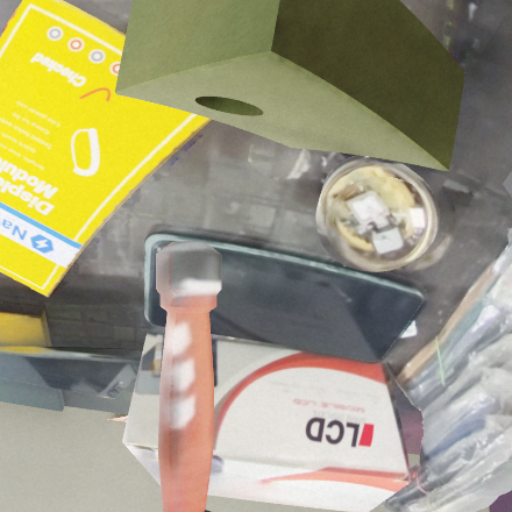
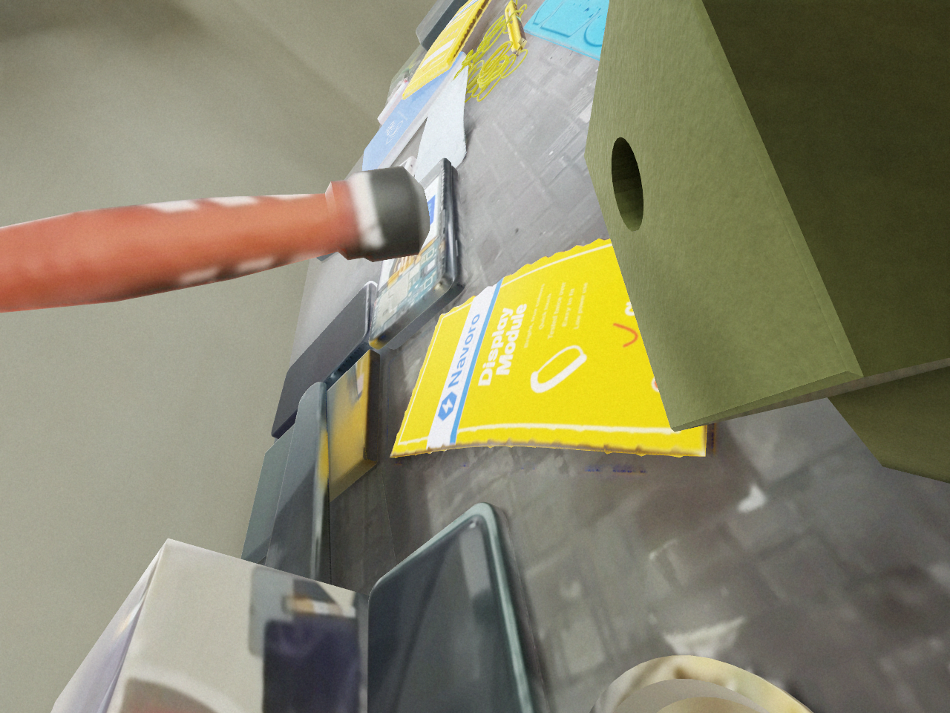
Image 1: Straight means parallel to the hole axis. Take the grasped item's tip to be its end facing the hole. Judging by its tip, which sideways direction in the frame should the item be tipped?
Right
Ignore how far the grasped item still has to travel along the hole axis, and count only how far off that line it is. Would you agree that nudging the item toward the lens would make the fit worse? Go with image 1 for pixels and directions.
Yes
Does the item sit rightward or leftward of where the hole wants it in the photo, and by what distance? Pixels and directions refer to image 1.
Leftward, 3.2 mm
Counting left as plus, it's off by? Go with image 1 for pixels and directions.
3.2 mm
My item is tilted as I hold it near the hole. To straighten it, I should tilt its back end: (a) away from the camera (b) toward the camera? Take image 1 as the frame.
a
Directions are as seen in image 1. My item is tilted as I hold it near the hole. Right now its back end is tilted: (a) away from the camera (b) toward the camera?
b
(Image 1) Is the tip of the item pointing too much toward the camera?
No
